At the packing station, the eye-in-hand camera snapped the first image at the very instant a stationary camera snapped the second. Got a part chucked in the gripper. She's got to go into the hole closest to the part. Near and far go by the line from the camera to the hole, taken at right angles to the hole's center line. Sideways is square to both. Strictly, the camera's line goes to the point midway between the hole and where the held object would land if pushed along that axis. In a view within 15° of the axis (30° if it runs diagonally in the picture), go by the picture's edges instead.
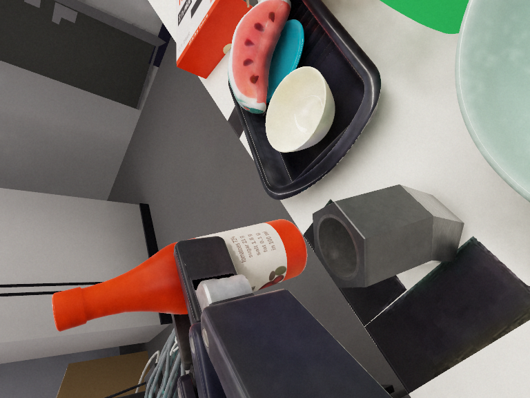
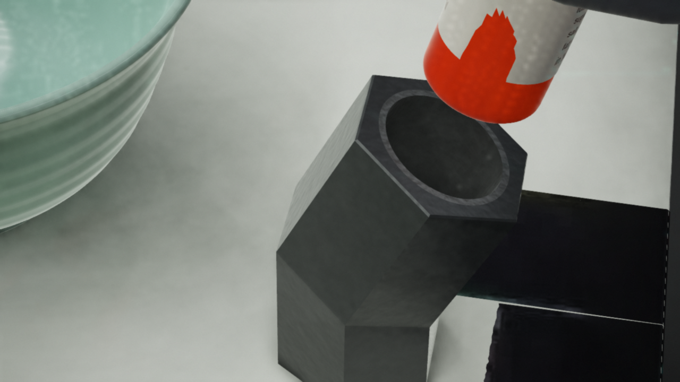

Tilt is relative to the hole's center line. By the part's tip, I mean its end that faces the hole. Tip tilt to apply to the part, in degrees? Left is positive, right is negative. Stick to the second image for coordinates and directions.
+10°
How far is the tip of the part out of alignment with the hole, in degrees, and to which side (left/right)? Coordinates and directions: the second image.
10 degrees, right
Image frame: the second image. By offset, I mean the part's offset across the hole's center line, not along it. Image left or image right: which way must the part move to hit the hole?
Image right
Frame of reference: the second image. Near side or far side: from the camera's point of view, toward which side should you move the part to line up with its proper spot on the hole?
Far side
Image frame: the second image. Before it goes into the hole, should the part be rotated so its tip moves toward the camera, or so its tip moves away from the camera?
It should be rotated so its tip moves away from the camera.
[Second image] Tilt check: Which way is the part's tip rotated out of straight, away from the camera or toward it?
The tip is rotated 2° toward the camera.
